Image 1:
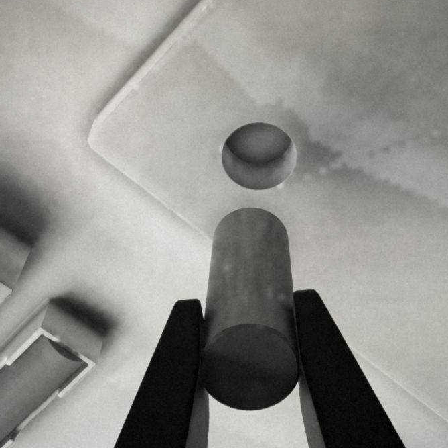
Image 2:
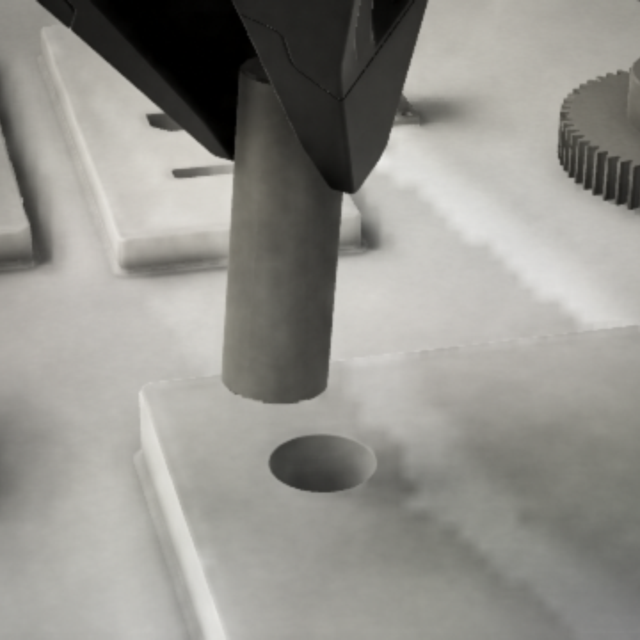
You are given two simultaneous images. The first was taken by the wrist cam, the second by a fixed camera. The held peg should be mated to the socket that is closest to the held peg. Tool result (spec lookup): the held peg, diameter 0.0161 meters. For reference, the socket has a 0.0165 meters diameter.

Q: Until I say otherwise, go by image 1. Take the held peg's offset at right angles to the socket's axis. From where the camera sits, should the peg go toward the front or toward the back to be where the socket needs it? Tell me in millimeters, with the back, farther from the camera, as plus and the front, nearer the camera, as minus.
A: -10.6 mm
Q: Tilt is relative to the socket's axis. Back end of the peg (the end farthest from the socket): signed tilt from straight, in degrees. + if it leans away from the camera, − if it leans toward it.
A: -8°
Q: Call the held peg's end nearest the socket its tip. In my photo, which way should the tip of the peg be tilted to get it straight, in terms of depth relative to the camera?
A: Toward the camera
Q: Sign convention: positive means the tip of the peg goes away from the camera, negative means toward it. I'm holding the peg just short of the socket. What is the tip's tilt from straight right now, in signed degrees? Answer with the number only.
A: 8
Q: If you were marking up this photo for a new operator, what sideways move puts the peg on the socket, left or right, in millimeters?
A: Right, 2.2 mm
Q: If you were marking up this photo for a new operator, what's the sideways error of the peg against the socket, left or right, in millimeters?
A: Left, 2.2 mm
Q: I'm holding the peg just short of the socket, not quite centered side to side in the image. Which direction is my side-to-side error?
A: Leftward.
